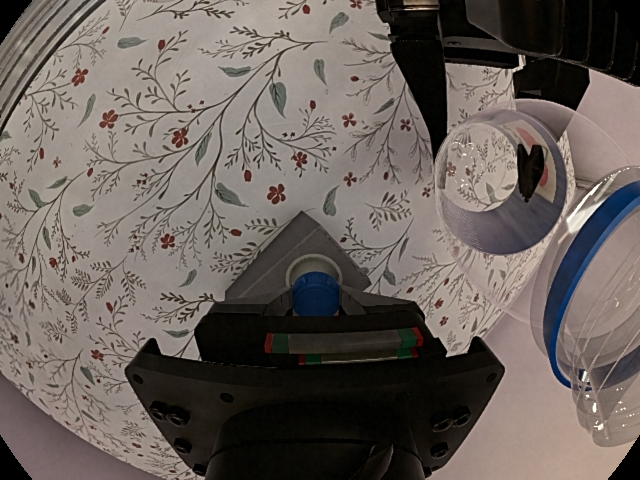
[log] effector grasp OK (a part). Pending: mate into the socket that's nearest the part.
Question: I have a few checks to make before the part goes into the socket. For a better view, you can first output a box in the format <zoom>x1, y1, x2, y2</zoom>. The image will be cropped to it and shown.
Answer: <zoom>270, 240, 370, 340</zoom>
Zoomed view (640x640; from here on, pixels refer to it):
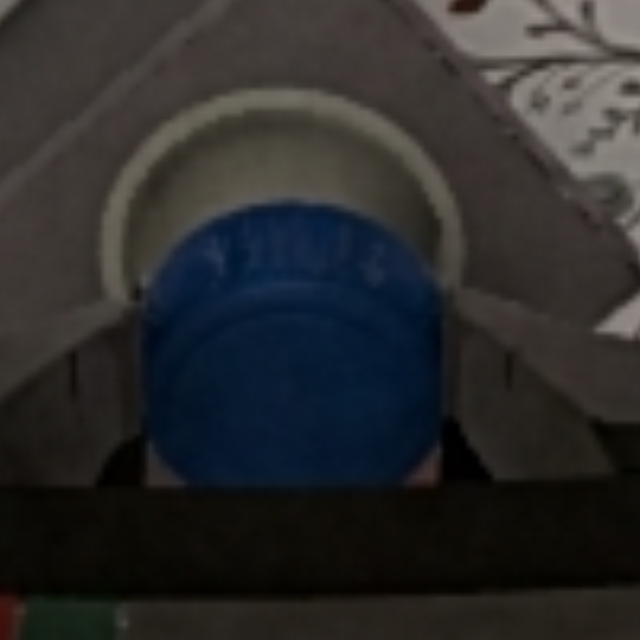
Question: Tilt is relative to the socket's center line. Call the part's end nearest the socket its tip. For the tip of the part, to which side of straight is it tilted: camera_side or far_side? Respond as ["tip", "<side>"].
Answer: ["tip", "camera_side"]
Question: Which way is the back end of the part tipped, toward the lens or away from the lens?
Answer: Away from the lens
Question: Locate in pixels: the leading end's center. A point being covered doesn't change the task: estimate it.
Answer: [293, 330]
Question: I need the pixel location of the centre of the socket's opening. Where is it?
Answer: [281, 260]
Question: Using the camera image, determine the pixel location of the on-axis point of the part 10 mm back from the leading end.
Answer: [292, 394]
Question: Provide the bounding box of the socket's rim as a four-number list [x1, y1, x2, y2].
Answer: [120, 108, 443, 401]
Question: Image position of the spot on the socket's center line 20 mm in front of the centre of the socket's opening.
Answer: [274, 348]
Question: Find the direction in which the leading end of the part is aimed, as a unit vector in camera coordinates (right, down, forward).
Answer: [0.00, -0.42, 0.91]
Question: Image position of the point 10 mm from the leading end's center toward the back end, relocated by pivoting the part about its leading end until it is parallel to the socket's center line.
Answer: [290, 380]
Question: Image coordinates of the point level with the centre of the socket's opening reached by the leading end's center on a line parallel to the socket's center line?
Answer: [297, 262]
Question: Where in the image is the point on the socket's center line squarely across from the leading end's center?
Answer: [276, 328]
